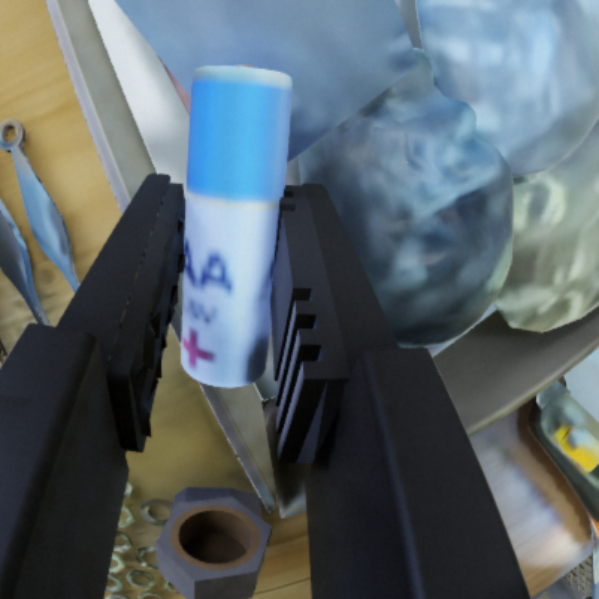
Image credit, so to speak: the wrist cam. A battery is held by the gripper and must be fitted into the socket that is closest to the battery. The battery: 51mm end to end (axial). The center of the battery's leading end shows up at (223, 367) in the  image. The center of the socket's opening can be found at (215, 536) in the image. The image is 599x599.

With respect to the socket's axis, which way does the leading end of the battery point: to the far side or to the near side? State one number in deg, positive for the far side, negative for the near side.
-1

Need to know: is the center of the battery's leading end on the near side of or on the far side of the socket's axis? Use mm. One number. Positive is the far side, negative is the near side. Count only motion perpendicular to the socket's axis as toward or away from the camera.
+1.8

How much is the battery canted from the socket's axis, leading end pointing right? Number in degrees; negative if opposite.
-1

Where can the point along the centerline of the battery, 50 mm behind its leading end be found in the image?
(243, 72)

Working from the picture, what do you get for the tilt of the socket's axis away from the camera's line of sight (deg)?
32°

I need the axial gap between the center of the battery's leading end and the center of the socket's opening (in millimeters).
54.4 mm

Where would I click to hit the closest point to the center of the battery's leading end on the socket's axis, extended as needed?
(225, 373)

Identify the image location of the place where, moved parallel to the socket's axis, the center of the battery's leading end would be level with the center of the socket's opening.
(213, 530)
